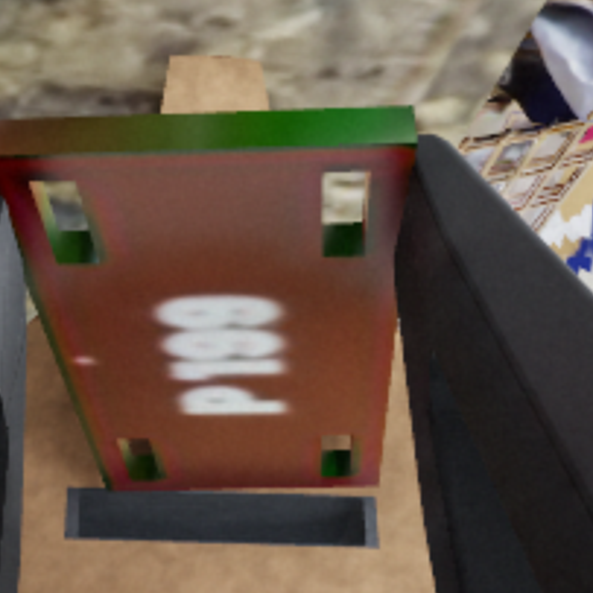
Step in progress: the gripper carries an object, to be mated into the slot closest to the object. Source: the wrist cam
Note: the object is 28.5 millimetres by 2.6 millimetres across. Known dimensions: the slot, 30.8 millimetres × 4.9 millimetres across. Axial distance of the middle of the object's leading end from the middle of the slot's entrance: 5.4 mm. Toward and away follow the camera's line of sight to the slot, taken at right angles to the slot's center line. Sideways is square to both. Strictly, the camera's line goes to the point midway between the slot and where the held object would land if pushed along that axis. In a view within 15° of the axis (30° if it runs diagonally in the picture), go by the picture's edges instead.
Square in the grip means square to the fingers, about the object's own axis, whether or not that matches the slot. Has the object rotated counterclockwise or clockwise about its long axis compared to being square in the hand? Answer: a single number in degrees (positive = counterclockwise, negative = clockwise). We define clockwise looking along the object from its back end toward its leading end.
-2
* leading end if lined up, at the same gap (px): [228, 501]
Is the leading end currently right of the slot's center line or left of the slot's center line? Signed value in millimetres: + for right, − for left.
0
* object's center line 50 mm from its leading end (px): [217, 301]
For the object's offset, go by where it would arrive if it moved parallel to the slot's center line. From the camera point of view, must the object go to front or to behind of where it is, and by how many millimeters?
To front, 3 mm
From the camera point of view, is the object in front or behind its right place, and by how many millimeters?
Behind, 3 mm
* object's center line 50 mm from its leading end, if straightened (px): [315, 273]
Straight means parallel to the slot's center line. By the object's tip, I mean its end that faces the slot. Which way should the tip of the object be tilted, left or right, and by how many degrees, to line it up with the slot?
Left, 7 degrees
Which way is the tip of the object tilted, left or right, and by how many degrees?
Right, 7 degrees
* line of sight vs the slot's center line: 18°
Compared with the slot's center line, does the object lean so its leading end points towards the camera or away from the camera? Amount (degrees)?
away, 6°
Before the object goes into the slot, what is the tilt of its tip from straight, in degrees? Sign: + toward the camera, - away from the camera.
-6°
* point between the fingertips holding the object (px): [206, 224]
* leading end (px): [242, 476]
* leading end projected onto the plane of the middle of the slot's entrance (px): [236, 492]
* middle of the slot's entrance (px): [222, 517]
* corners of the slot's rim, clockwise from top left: [79, 488], [363, 497], [366, 545], [77, 537]
